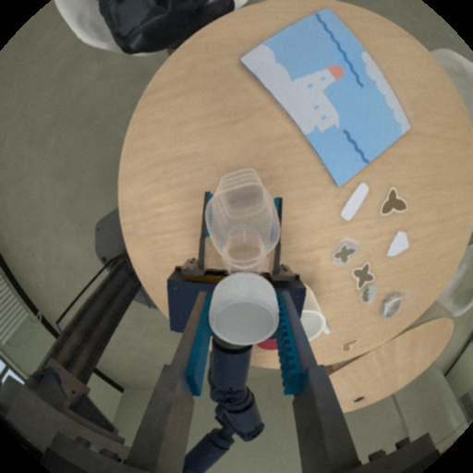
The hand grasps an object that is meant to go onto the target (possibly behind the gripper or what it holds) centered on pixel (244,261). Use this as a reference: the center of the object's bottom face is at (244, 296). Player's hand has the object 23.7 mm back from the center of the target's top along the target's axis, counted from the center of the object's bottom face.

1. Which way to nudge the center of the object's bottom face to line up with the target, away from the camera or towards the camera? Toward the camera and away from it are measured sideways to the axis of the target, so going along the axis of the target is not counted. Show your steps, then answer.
Leading end at (244, 296), target at (244, 261)
Gap along the axis ≈ 23.7 mm
Pushed straight on, it lands at (244, 271)
Its miss has a component of 10.1 px away from the camera
Scale that way ≈ 1.35 px/mm
Offset = 10.1 / 1.35 = 7.5 mm
Answer: towards
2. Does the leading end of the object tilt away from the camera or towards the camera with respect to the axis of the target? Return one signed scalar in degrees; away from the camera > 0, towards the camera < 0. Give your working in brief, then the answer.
If it were straight, the object would be seen about 41° from end-on
It's seen about 36° from end-on
Its tail end leans 41 - 36 = 5° towards the camera, so its leading end points away from the camera
Answer: +5
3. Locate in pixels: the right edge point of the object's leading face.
(274, 295)
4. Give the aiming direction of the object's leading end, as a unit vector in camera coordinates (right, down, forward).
[0.03, -0.33, 0.94]
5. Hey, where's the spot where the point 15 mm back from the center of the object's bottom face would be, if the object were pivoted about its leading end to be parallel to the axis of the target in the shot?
(244, 316)
